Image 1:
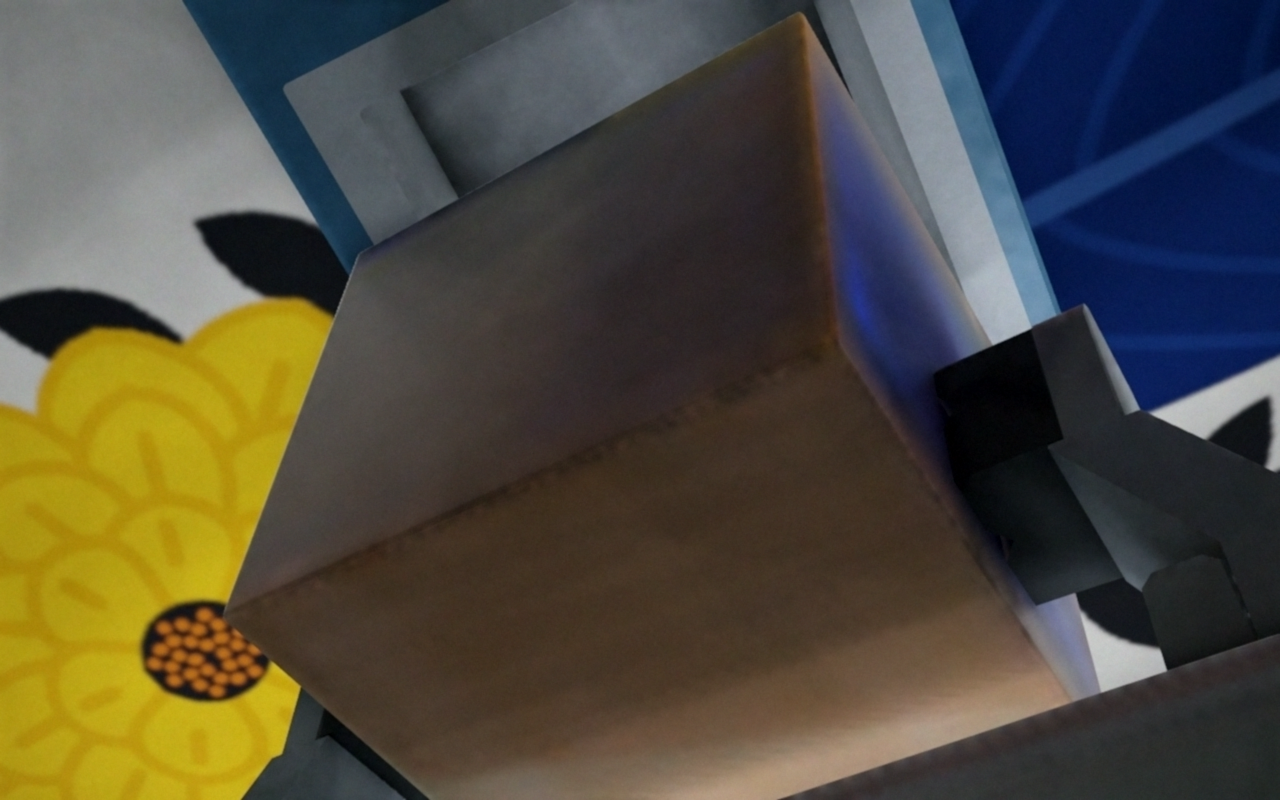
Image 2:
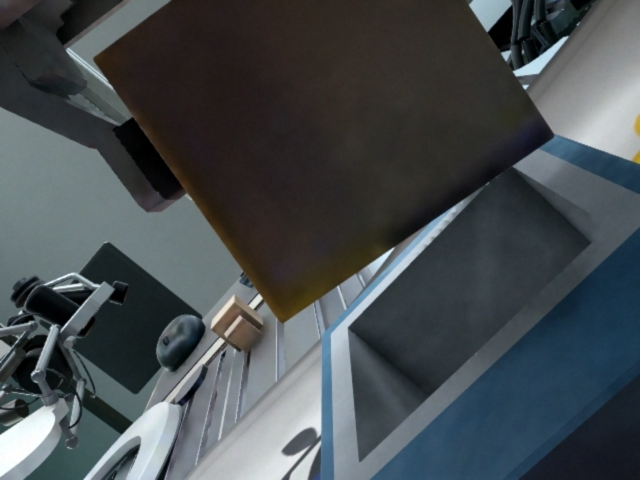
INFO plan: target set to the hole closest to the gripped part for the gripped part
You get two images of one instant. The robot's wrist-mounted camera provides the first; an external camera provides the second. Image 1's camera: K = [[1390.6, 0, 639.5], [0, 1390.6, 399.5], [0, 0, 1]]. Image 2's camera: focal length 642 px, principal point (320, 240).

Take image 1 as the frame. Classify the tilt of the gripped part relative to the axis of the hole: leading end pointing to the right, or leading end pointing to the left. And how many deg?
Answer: Right, 12°
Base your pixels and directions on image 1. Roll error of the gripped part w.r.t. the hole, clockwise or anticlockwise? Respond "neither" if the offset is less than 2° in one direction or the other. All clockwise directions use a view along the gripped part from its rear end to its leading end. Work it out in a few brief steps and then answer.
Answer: Across its leading end, its midline runs from (502, 420) to (923, 222)
Matched to the hole, that would run from (486, 400) to (935, 246)
So it's rolled about 7° anticlockwise
=> Anticlockwise
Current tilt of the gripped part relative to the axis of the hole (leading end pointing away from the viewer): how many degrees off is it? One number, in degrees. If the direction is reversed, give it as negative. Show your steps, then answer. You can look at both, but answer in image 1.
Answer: Leading end at (699, 327)
50 mm back along its center line: (691, 643)
If it were straight, that would be at (769, 538)
The difference has a component of 85.3 px away from the viewer
At about 9.28 px/mm, that's 85.3 / 9.28 = 9.2 mm
Its rear end leans asin(9.2 / 50) = 11° that way, so its leading end points toward the viewer
=> -11
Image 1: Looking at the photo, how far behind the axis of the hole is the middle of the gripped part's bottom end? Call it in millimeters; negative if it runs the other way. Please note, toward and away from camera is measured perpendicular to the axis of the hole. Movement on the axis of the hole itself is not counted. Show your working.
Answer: Image 1: leading end at (699, 327), hole at (680, 216)
Image 2: leading end at (398, 221), hole at (445, 289)
Let g be the gap along the axis, d the offset away from image 1's camera, and s the offset to the right in image 1
s ≈ -2.3 mm
In image 1 it looks 13.2 mm out along the axis: 0.32 g + 0.95 d + 0.02 s = 13.2
In image 2 it looks 17.4 mm out along the axis: 0.93 g + 0.36 d + 0.09 s = 17.4
Solving: g = 15.6 mm, d = 8.7 mm
=> 8.7
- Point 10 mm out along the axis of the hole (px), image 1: (689, 241)
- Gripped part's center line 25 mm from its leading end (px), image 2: (334, 128)
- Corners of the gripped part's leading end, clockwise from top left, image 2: (297, 276), (478, 151), (557, 136), (281, 325)
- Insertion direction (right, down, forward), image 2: [0.75, 0.64, 0.18]
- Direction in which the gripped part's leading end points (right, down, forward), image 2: [0.57, 0.82, 0.07]
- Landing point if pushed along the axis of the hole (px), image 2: (448, 266)
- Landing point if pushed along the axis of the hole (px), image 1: (684, 282)
